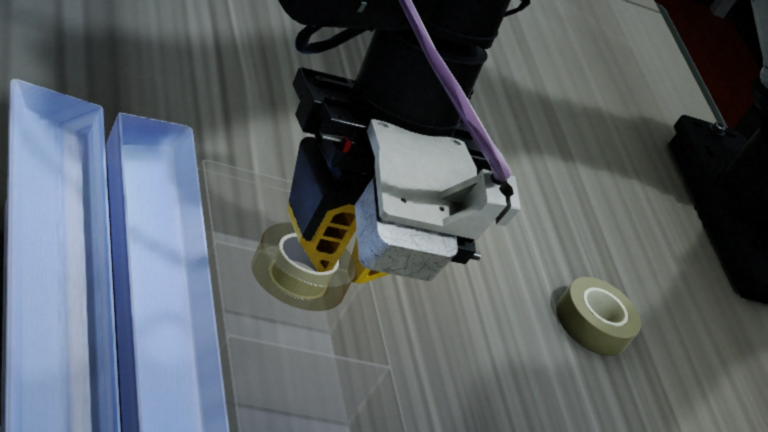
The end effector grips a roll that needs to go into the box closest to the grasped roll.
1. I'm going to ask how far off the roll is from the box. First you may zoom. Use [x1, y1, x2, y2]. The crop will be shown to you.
[110, 72, 470, 432]
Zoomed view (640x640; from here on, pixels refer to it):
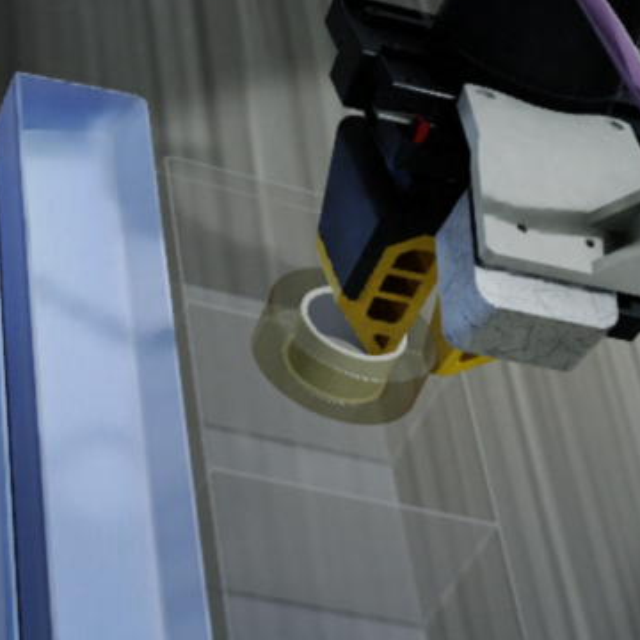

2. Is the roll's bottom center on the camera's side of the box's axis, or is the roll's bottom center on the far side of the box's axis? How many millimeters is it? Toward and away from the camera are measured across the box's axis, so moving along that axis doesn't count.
far side, 8 mm

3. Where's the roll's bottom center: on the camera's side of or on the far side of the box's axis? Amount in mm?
far side, 8 mm

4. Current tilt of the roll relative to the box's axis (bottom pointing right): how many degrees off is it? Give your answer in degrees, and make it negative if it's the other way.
+5

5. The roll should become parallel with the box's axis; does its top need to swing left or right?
right

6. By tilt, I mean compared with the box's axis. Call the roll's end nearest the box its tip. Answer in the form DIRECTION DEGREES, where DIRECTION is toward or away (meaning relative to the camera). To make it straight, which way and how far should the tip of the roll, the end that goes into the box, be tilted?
away 3

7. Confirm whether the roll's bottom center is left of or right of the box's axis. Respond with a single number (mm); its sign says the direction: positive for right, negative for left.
-9

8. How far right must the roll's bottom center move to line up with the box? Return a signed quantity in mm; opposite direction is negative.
+9
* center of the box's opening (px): (340, 412)
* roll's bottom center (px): (333, 367)
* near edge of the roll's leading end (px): (306, 410)
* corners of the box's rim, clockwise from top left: (186, 302), (459, 364), (497, 523), (208, 465)
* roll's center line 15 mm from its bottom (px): (351, 329)
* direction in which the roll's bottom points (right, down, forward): [-0.38, 0.77, 0.51]
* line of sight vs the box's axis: 52°
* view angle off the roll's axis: 56°
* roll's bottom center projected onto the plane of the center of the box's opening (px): (323, 383)
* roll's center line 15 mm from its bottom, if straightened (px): (354, 332)
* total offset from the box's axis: 12 mm
